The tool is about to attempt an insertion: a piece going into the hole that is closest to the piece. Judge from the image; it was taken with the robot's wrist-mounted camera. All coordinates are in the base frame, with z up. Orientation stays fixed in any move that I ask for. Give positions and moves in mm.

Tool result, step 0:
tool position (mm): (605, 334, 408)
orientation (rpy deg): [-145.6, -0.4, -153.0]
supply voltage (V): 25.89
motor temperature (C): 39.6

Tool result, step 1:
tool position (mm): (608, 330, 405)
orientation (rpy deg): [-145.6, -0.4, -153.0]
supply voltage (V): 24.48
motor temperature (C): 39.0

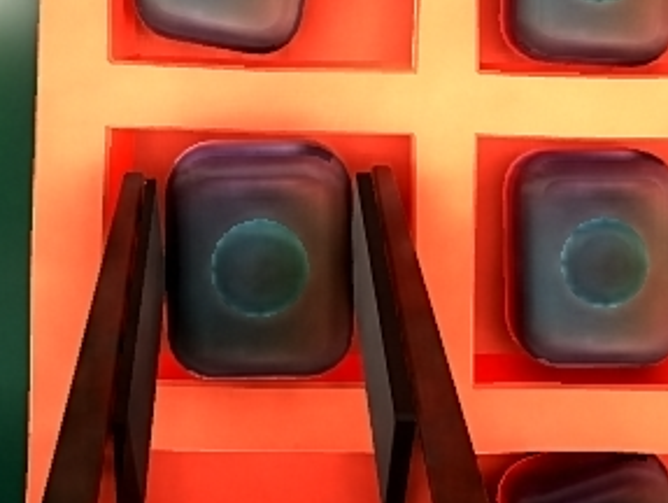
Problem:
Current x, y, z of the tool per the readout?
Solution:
(608, 330, 405)
